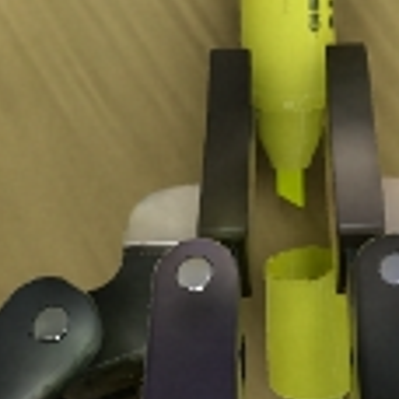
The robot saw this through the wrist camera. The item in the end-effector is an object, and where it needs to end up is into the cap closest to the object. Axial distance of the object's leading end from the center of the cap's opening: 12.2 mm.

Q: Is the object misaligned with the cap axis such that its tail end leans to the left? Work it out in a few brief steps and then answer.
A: Leading end at [296, 205]
30 mm back along its center line: [293, 45]
If it were straight, that would be at [276, 46]
The difference has a component of 16.8 px to the right
At about 5.53 px/mm, that's 16.8 / 5.53 = 3.0 mm
Its tail end leans asin(3.0 / 30) = 6° that way, so its leading end points to the left
Answer: No
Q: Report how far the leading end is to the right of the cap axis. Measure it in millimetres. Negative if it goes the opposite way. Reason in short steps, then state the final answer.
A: Leading end at [296, 205], cap at [302, 263]
Gap along the axis ≈ 12.2 mm
Pushed straight in, it lands at [304, 267]
Its miss has a component of 1.0 px to the right
Scale that way ≈ 5.32 px/mm
Offset = 1.0 / 5.32 = 0.2 mm
Answer: 0.2
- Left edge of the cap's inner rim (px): [268, 268]
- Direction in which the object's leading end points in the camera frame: [0.02, 0.99, 0.12]
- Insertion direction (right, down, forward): [0.12, 0.99, 0.12]
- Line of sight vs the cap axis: 65 degrees
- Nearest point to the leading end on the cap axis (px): [295, 201]
